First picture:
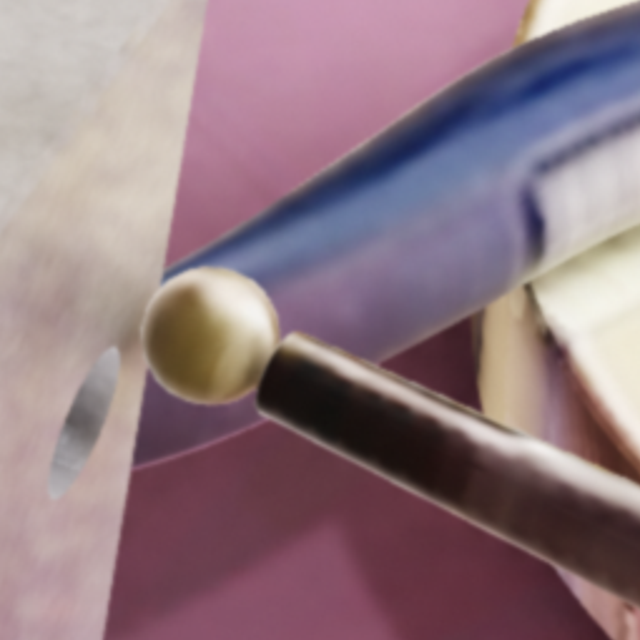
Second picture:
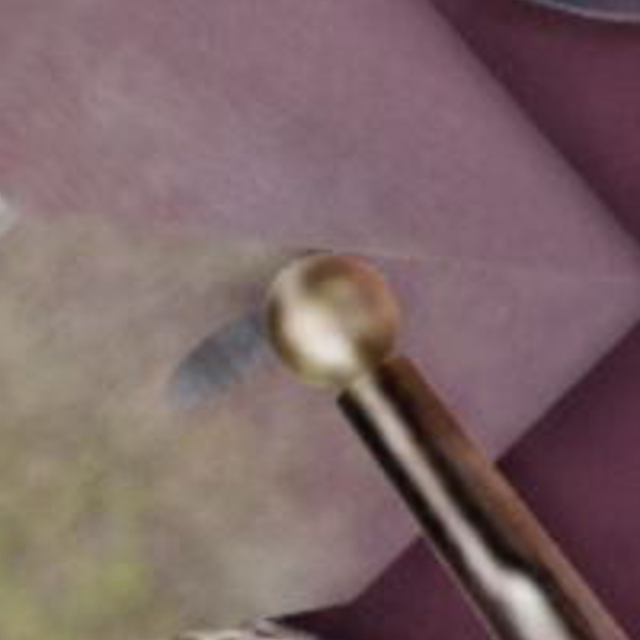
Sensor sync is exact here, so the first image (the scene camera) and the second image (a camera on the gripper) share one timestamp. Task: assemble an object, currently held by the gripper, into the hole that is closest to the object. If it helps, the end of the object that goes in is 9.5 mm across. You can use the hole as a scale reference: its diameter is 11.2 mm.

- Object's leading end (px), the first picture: [150, 307]
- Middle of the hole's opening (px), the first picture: [84, 423]
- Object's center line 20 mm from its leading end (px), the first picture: [406, 428]
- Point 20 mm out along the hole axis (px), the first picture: [350, 531]
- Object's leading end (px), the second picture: [292, 268]
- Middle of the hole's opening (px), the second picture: [227, 358]
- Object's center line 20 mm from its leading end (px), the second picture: [457, 487]
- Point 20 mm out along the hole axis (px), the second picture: [393, 562]
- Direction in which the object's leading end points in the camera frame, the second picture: [-0.61, -0.79, 0.10]
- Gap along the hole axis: 0 mm
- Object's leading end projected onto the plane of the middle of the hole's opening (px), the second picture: [291, 267]
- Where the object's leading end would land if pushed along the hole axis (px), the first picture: [148, 306]
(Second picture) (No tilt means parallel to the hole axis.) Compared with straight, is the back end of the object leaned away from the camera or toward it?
Away from the camera
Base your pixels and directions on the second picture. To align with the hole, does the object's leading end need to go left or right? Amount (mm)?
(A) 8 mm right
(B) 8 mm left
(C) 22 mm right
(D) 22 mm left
B
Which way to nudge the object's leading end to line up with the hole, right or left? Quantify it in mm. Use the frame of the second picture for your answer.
8 mm left
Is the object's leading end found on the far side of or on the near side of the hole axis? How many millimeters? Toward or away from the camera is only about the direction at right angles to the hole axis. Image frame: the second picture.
7 mm to the near side
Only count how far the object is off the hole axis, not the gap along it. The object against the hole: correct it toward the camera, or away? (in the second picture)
away
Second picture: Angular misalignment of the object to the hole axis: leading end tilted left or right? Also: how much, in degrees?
2° right
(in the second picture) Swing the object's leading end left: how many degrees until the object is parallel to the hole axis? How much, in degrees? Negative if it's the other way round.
2
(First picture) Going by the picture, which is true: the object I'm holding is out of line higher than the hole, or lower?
higher
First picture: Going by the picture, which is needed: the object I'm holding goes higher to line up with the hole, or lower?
lower
